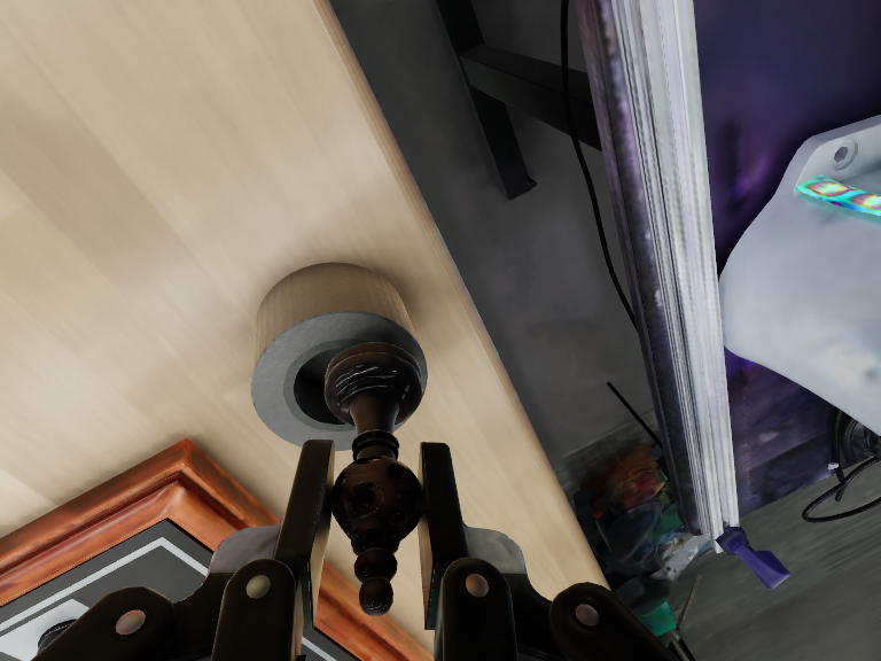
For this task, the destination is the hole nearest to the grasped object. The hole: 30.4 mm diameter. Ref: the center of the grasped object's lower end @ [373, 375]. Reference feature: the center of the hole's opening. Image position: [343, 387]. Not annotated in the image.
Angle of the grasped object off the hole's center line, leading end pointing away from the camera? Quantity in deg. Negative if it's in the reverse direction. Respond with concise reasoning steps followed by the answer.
If it were straight, the grasped object would be seen about 37° from end-on
It's seen about 43° from end-on
Its tail end leans 43 - 37 = 6° farther from the camera, so its leading end points closer to the camera
Final answer: -6
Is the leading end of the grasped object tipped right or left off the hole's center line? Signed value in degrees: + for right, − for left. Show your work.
Leading end at [373, 375]
50 mm back along its center line: [375, 527]
If it were straight, that would be at [407, 507]
The difference has a component of 35.1 px left
At about 4.52 px/mm, that's 35.1 / 4.52 = 7.8 mm
Its tail end leans asin(7.8 / 50) = 9° that way, so its leading end points right
Final answer: 9
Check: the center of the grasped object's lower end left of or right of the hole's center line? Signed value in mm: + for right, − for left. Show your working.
Leading end at [373, 375], hole at [343, 387]
Gap along the axis ≈ 8.9 mm
Pushed straight in, it lands at [369, 358]
Its miss has a component of 31.8 px right
Scale that way ≈ 3.23 px/mm
Offset = 31.8 / 3.23 = 9.8 mm
Final answer: 9.8
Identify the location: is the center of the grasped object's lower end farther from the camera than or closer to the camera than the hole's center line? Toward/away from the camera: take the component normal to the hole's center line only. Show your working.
Leading end at [373, 375], hole at [343, 387]
Gap along the axis ≈ 8.9 mm
Pushed straight in, it lands at [369, 358]
Its miss has a component of 22.3 px closer to the camera
Scale that way ≈ 2.56 px/mm
Offset = 22.3 / 2.56 = 8.7 mm
Final answer: Closer
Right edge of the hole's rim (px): [390, 377]
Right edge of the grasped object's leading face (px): [420, 370]
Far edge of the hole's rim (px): [351, 423]
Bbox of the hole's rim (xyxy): [293, 347, 390, 424]
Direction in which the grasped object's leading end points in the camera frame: [-0.10, -0.62, 0.78]
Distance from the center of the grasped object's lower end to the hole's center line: 13.1 mm
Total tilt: 10°
